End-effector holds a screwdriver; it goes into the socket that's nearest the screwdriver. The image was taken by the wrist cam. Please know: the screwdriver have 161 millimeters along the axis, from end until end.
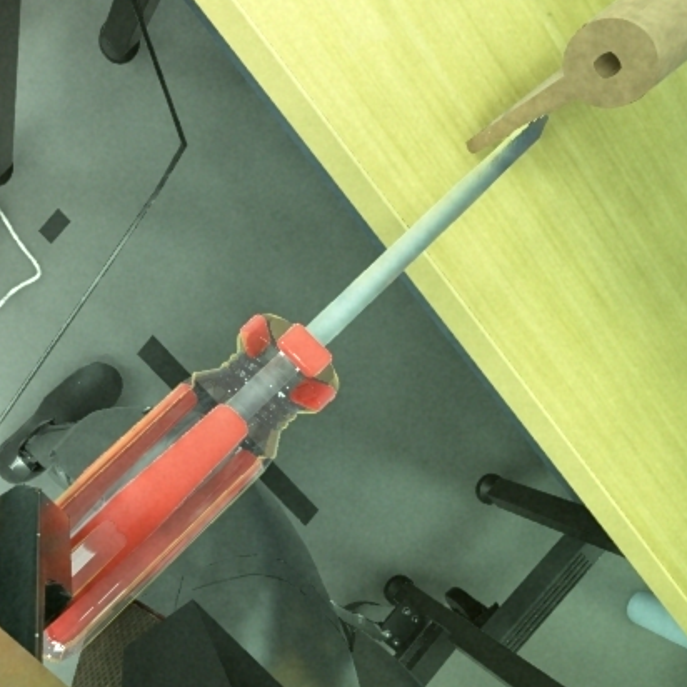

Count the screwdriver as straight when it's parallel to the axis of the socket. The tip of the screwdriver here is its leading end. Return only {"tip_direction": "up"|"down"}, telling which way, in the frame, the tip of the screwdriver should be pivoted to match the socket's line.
{"tip_direction": "down"}
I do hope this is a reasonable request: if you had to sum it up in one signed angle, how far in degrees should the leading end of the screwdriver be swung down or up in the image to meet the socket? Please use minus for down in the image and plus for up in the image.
-5°
